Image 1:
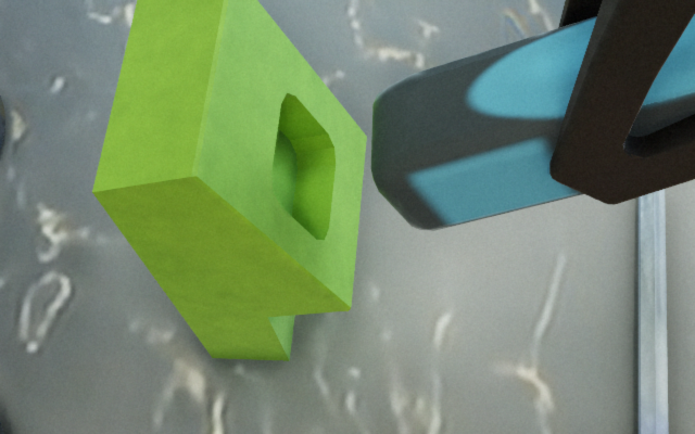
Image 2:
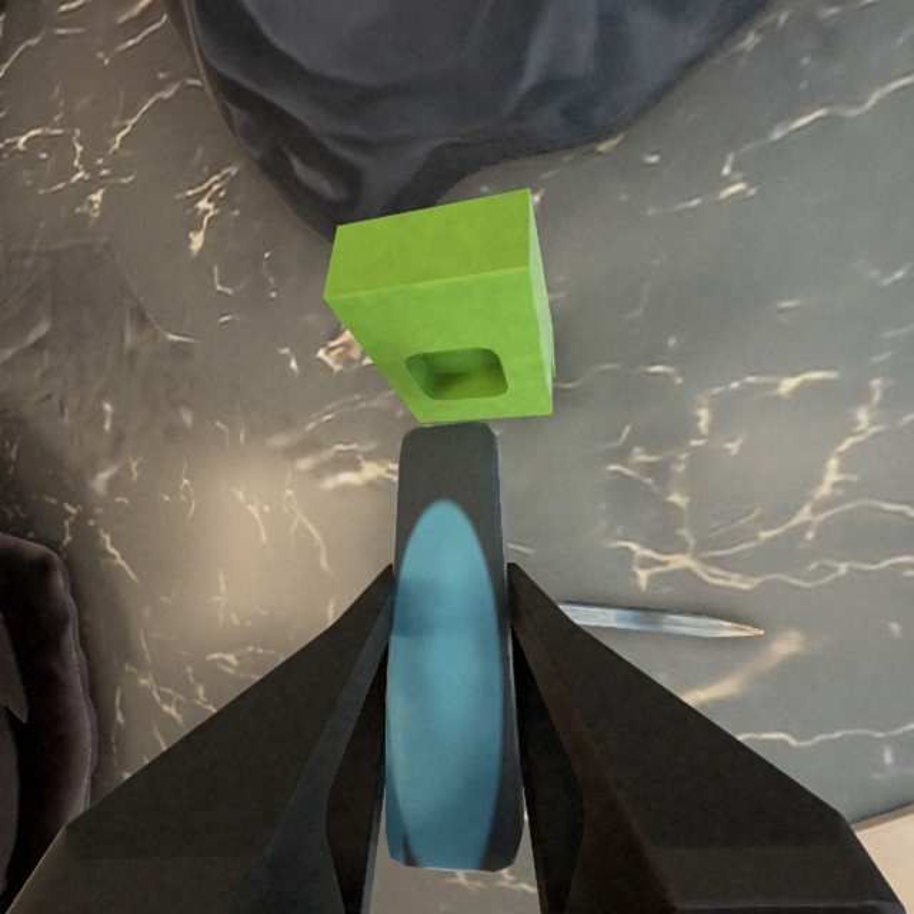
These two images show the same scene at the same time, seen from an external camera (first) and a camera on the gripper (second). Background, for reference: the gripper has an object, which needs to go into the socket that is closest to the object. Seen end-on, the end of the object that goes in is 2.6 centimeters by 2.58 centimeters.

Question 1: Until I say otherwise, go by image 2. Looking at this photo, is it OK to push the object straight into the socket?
No. Tilt the object's rear end 4° left and 6° farther from the camera, pivoting on its leading end. Twist it 4° counterclockwise, as seen from its rear end. Move the object 2.4 mm closer to the camera. Then slide it straight in.
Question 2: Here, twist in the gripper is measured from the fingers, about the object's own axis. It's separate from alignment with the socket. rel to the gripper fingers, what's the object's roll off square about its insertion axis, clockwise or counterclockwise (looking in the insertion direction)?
counterclockwise
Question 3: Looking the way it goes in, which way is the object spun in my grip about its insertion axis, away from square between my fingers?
Counterclockwise
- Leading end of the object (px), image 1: [389, 164]
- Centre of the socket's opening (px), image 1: [306, 167]
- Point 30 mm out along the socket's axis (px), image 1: [435, 148]
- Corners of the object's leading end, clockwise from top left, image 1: [367, 92], [412, 147], [411, 235], [363, 184]
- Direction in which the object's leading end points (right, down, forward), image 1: [-0.87, 0.23, 0.43]
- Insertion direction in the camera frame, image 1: [-0.90, 0.11, 0.41]
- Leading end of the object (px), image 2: [453, 439]
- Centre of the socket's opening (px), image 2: [458, 376]
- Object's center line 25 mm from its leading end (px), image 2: [453, 524]
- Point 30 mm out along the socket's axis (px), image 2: [452, 473]
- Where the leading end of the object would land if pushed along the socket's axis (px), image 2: [457, 381]
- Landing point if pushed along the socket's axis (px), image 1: [310, 176]
